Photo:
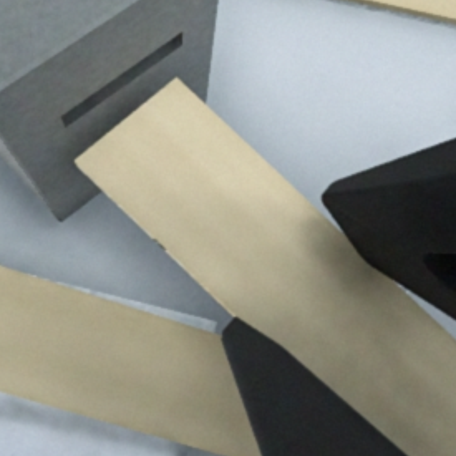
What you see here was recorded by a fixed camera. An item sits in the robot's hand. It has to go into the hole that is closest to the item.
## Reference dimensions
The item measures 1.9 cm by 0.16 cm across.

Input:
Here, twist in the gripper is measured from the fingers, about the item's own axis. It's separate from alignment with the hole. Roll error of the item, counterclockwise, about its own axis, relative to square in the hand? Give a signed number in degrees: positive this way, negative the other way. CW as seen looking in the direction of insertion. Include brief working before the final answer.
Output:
Across its leading end, its midline runs from (75, 163) to (176, 80)
Square in the fingers, that would run from (77, 166) to (176, 76)
So it's rolled about 7° clockwise
=> -7
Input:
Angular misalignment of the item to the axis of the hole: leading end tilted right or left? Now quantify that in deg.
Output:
left, 4 deg
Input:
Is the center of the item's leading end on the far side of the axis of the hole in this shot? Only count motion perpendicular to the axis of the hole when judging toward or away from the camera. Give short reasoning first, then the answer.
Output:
Leading end at (127, 120), hole at (125, 78)
Gap along the axis ≈ 3.6 mm
Pushed straight in, it lands at (110, 101)
Its miss has a component of 6.9 px away from the camera
Scale that way ≈ 3.3 px/mm
Offset = 6.9 / 3.3 = 2.1 mm
=> yes
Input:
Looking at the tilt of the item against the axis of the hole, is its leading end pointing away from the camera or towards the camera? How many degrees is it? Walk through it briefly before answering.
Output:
Leading end at (127, 120)
50 mm back along its center line: (389, 368)
If it were straight, that would be at (370, 384)
The difference has a component of 2.0 px towards the camera
At about 1.82 px/mm, that's 2.0 / 1.82 = 1.1 mm
Its back end leans asin(1.1 / 50) = 1° that way, so its leading end points away from the camera
=> away, 1 deg
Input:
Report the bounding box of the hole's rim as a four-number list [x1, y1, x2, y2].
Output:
[60, 31, 182, 127]
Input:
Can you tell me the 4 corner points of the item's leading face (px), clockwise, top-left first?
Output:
(74, 160), (176, 77), (176, 83), (76, 165)
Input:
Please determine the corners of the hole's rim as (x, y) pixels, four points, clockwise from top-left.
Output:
(60, 116), (182, 31), (182, 45), (65, 127)
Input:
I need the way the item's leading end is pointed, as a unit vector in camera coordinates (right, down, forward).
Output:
[-0.72, -0.69, 0.05]
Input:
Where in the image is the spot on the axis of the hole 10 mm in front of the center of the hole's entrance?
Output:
(174, 132)
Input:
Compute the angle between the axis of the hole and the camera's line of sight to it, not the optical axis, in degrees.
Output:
65 deg
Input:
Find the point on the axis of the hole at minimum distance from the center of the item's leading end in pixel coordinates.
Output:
(142, 98)
